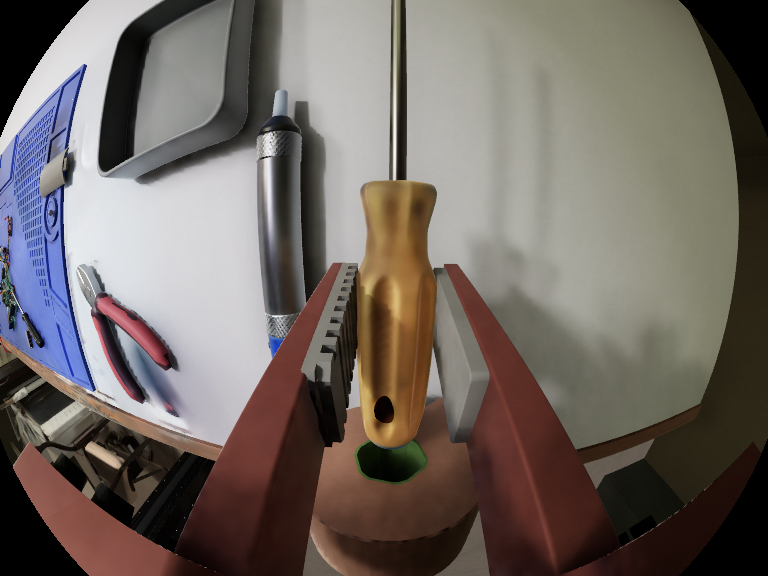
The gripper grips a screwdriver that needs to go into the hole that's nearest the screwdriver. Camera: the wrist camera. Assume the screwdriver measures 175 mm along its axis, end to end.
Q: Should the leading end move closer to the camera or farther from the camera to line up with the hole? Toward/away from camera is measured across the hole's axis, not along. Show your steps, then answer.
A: Leading end at (390, 437), hole at (390, 457)
Gap along the axis ≈ 3.6 mm
Pushed straight in, it lands at (390, 445)
Its miss has a component of 11.8 px farther from the camera
Scale that way ≈ 2.04 px/mm
Offset = 11.8 / 2.04 = 5.8 mm
Final answer: closer
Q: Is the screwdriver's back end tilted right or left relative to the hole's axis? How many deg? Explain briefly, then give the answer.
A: Leading end at (390, 437)
50 mm back along its center line: (395, 292)
If it were straight, that would be at (391, 289)
The difference has a component of 3.9 px right
At about 3.89 px/mm, that's 3.9 / 3.89 = 1.0 mm
Its back end leans asin(1.0 / 50) = 1° that way, so its leading end points left
Final answer: 1° right
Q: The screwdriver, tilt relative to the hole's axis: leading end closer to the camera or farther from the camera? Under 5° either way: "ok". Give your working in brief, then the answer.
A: If it were straight, the screwdriver would be seen about 48° from end-on
It's seen about 45° from end-on
Its back end leans 48 - 45 = 3° closer to the camera, so its leading end points farther from the camera
Final answer: ok
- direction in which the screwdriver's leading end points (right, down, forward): [-0.01, 0.97, 0.26]
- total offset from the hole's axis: 5.8 mm
